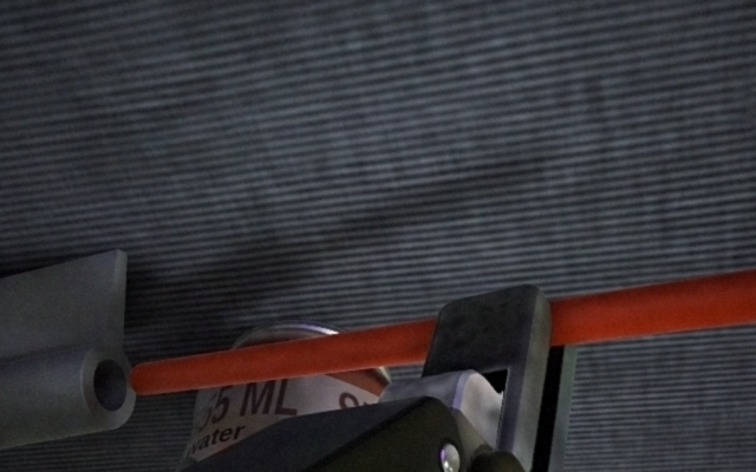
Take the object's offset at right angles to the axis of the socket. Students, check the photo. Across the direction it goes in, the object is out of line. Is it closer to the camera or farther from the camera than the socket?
Farther

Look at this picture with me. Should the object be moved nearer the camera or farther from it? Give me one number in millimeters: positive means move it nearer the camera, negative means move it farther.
+2 mm

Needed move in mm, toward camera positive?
2 mm

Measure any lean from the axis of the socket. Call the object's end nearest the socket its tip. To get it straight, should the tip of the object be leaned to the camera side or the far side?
Lean it 18° to the camera side.

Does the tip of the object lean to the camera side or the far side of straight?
It leans to the far side, by 18°.

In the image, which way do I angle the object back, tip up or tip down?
Tip down

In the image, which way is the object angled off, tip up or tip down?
Tip up
